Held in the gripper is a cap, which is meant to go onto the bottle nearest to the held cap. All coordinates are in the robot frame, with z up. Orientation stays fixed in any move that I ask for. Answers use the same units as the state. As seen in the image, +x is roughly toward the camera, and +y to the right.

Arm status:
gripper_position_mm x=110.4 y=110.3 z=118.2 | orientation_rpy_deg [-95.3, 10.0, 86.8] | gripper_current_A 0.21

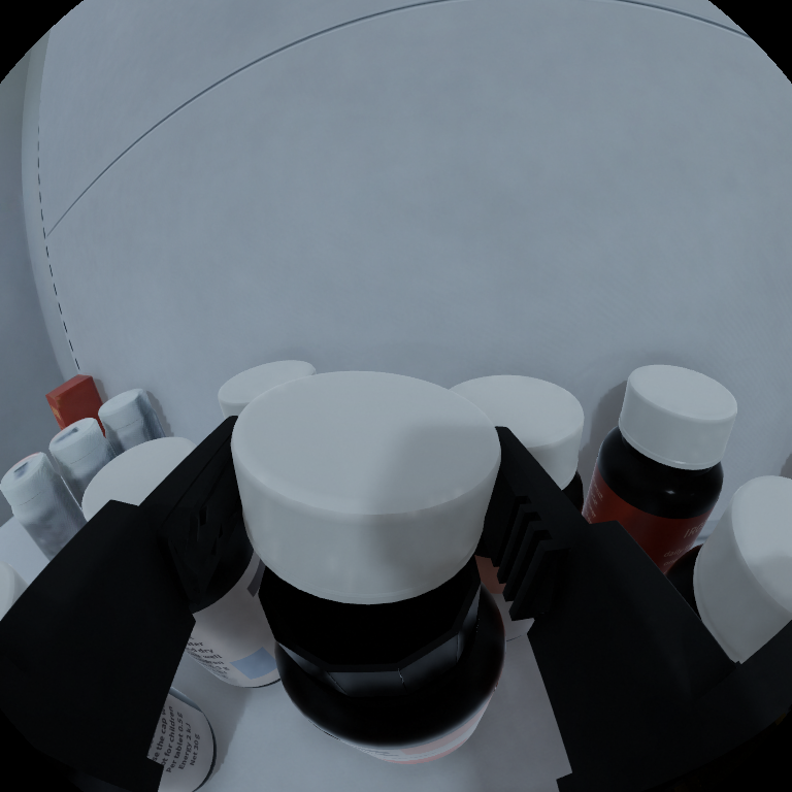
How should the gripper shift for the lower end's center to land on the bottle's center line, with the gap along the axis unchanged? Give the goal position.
x=123.4 y=109.2 z=118.2
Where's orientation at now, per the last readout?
[-95.3, 10.0, 86.8]
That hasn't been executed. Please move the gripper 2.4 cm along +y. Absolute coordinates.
x=110.4 y=134.3 z=118.2
